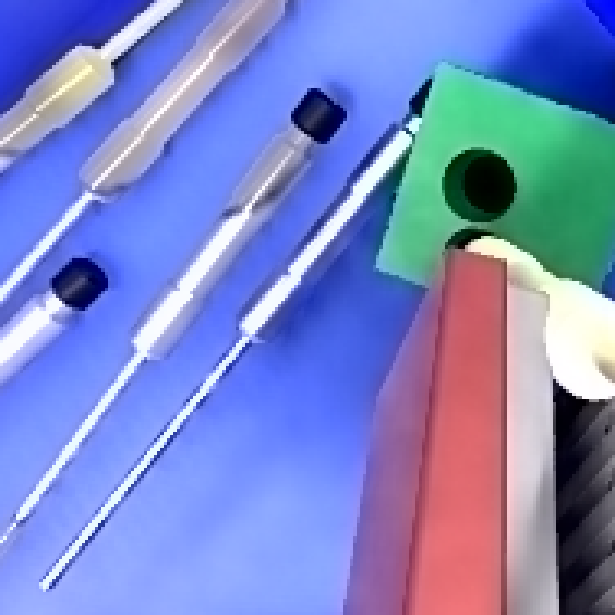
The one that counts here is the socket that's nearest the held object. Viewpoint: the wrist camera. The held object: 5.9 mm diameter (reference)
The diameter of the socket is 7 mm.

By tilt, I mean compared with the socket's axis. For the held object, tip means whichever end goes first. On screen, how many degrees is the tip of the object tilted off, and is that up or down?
4°, up
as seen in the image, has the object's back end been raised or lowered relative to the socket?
it's been lowered.
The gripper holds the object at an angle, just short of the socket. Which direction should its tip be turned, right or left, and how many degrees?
Right, 13 degrees
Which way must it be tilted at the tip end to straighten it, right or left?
right
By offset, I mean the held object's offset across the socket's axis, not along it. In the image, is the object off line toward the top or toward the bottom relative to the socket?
Toward the bottom
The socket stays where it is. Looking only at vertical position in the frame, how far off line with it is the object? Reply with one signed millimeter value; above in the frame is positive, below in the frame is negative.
-6.7 mm
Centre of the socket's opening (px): (479, 186)
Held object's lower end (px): (471, 256)
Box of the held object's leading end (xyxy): [441, 226, 501, 286]
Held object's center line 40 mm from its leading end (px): (591, 346)
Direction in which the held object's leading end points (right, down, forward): [-0.28, -0.26, 0.92]
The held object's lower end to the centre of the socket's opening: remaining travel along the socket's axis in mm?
Unclear from nearly end-on: about 0 to 5 mm. A side view would settle it.
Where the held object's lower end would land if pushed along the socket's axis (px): (472, 256)
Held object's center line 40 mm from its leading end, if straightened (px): (436, 305)
